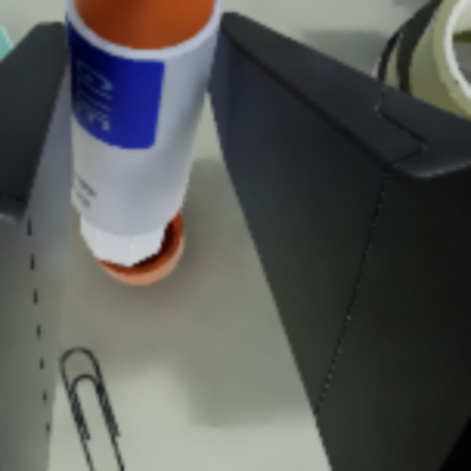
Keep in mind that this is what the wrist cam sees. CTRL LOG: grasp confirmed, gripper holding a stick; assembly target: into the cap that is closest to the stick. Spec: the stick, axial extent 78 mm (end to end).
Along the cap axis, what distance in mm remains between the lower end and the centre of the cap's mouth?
Can't tell exactly when looking along the axis: probably 5 to 23 mm. A side view would help.
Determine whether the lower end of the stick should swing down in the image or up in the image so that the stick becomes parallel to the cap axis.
Up
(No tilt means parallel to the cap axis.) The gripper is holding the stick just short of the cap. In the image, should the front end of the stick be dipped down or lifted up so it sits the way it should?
up
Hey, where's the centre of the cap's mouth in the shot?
(134, 227)
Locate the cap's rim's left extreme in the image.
(92, 229)
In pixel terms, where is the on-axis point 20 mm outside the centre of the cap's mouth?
(127, 208)
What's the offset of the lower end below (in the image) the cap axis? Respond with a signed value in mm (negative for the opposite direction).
3.7
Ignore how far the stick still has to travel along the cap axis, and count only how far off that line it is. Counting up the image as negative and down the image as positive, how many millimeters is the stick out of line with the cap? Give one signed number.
+3.7 mm
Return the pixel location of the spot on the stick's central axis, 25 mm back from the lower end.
(130, 161)
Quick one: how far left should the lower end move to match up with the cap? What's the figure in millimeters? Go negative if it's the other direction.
-0.8
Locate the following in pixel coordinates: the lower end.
(123, 227)
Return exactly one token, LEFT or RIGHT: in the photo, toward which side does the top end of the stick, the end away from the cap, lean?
RIGHT
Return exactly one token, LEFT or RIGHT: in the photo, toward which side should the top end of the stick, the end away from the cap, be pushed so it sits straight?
LEFT
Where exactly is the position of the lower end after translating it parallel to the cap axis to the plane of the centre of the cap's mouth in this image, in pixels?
(131, 244)
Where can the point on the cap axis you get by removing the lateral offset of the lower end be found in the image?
(127, 209)
